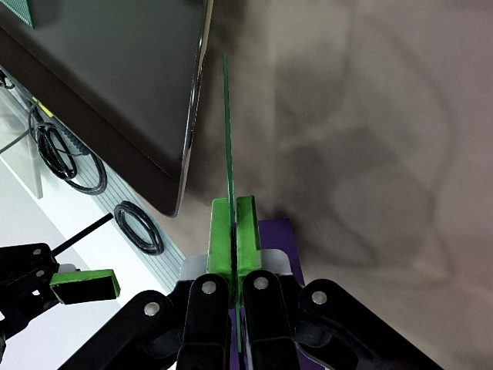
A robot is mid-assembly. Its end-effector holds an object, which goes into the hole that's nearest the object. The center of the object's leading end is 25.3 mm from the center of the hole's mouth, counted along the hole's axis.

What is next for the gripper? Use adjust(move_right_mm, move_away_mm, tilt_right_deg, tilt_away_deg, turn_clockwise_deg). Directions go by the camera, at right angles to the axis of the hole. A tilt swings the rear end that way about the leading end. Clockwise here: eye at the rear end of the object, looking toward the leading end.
adjust(-0.1, -3.6, 0, -2, -2)

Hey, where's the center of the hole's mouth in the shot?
[238, 315]

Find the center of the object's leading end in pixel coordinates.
[236, 285]

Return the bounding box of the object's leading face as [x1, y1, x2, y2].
[233, 234, 241, 352]

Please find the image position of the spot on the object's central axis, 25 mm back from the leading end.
[235, 257]

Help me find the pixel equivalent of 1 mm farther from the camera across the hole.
1.5

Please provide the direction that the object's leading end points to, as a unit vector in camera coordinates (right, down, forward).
[0.02, 0.76, 0.65]

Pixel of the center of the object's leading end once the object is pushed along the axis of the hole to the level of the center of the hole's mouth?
[238, 309]
